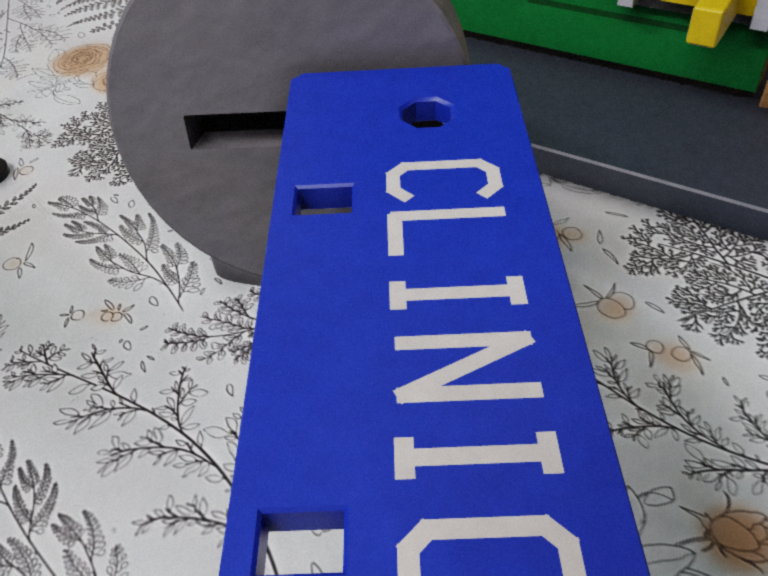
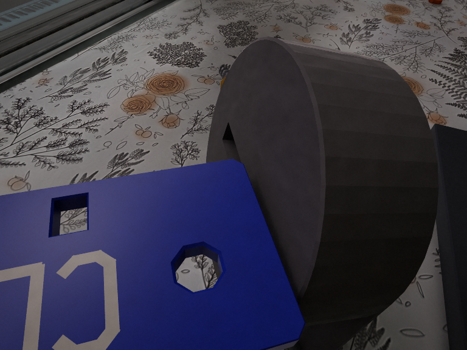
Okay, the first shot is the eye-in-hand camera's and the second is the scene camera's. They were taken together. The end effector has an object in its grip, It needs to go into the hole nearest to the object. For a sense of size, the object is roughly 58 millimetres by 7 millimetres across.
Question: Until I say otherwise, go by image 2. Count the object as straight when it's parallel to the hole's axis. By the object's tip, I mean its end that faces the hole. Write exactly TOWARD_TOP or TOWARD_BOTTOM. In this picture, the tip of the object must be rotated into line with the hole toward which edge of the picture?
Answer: TOWARD_BOTTOM
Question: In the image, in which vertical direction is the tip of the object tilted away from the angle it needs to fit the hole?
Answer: Up
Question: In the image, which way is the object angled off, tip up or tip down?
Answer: Tip up
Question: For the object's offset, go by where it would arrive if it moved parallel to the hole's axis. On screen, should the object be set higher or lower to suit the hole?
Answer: higher
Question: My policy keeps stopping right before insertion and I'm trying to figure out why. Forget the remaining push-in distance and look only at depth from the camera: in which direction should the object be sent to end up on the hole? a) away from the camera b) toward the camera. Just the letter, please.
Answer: a
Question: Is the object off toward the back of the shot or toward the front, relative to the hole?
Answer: Toward the front
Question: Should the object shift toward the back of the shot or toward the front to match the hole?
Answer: Toward the back
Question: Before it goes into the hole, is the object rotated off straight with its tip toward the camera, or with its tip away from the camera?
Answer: It's rotated with its tip toward the camera.
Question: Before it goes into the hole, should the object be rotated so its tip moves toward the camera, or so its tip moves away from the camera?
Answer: It should be rotated so its tip moves away from the camera.
